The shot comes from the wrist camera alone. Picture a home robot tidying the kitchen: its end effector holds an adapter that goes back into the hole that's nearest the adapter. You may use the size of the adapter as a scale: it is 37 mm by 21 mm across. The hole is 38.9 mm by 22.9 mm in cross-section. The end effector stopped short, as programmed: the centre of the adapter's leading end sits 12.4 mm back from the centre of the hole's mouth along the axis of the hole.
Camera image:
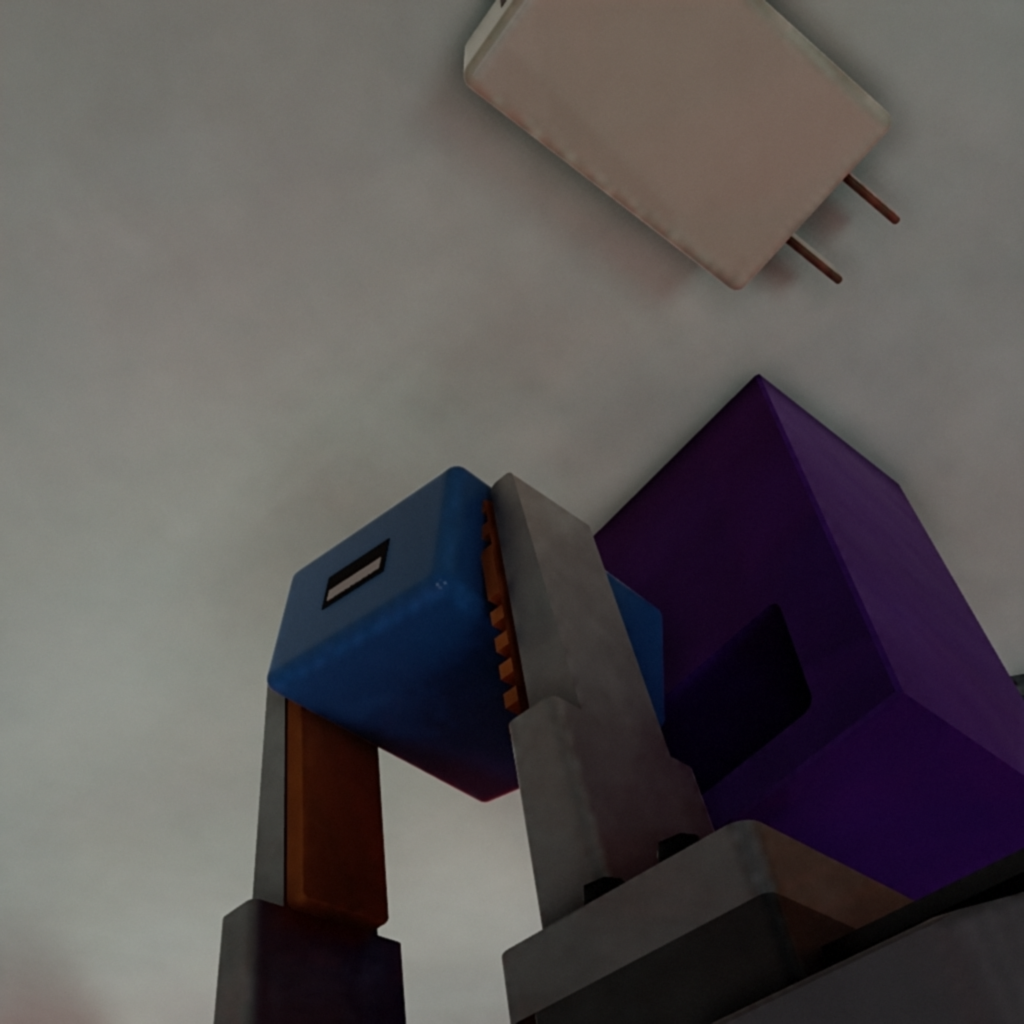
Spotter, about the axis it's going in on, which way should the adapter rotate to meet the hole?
Counterclockwise
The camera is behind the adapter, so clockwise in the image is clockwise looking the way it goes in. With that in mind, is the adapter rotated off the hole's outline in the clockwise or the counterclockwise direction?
It's rotated off in the clockwise direction.
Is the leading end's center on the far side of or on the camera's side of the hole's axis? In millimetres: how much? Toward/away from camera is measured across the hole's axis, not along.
Far side, 11 mm
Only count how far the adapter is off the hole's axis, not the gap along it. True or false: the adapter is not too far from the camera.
False
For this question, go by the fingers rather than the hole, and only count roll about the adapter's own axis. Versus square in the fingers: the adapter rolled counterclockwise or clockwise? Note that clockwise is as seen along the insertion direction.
Clockwise
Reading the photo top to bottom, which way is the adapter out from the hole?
Toward the bottom
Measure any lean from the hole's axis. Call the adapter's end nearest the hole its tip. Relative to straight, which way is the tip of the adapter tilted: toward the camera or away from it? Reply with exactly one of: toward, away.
away
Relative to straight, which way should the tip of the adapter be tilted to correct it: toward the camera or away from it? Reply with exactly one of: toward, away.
toward
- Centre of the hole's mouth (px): (698, 728)
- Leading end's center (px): (578, 714)
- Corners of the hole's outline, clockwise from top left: (605, 747), (777, 598), (814, 705), (619, 860)
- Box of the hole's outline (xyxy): [605, 598, 814, 860]
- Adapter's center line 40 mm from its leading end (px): (378, 589)
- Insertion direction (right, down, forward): [0.78, 0.51, 0.36]
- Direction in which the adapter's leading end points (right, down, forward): [0.71, 0.51, 0.49]
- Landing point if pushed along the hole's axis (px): (638, 749)
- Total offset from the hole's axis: 13 mm
